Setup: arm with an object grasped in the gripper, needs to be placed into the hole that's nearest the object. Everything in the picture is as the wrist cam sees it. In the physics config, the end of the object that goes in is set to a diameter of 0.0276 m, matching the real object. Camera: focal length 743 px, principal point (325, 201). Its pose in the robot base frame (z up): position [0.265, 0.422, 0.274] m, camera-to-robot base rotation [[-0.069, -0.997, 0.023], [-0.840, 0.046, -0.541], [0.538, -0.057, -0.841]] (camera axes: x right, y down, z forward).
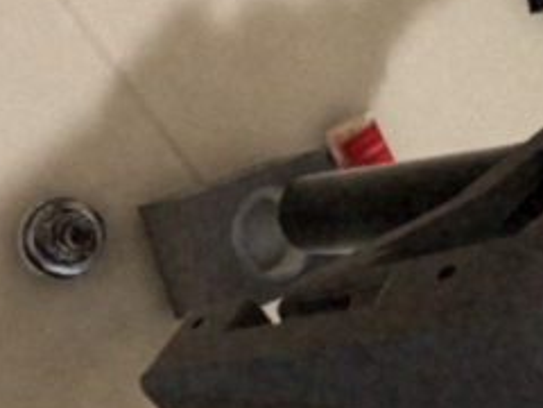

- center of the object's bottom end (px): (310, 214)
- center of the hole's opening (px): (275, 233)
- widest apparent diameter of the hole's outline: 84 px
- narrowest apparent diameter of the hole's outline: 74 px
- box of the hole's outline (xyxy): [237, 191, 311, 275]
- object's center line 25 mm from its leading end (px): (352, 210)
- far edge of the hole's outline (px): (311, 230)
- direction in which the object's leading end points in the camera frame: [-0.58, 0.06, 0.81]
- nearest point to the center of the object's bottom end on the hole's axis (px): (280, 233)
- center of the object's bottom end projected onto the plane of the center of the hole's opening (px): (304, 214)
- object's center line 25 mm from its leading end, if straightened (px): (349, 211)
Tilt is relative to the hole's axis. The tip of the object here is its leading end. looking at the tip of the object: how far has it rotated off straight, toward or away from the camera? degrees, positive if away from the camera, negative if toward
-3°
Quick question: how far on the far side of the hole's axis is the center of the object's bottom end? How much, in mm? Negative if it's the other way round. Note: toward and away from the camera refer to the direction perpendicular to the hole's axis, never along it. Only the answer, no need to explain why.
12.5
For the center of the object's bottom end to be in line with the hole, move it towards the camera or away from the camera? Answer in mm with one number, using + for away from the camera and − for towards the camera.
-12.5
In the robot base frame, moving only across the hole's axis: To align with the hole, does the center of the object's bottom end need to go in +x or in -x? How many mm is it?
5.9 mm -x
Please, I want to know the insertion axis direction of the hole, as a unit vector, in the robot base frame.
[0.00, 0.00, -1.00]
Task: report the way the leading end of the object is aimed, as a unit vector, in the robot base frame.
[0.00, 0.05, -1.00]
